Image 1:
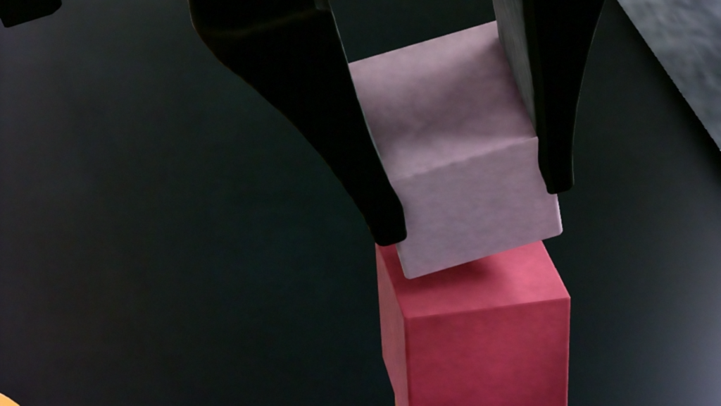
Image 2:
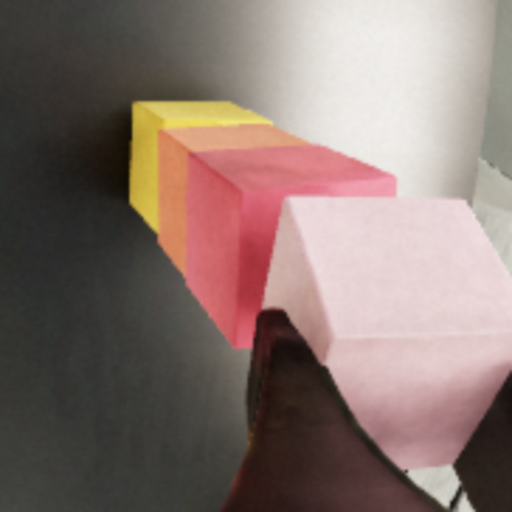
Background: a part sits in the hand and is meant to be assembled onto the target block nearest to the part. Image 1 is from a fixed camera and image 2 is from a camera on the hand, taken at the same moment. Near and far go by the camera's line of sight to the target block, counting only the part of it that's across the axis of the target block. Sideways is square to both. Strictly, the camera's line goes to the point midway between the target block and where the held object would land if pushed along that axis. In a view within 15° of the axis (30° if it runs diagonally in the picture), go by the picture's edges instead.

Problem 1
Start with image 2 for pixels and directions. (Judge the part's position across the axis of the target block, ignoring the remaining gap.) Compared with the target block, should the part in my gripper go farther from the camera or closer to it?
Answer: It should go farther from the camera.
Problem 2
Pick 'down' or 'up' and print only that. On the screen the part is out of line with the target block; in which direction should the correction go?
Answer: down
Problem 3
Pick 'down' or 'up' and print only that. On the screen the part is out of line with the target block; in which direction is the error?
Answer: up
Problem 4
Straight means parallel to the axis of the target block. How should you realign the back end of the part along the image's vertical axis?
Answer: Tilt it up
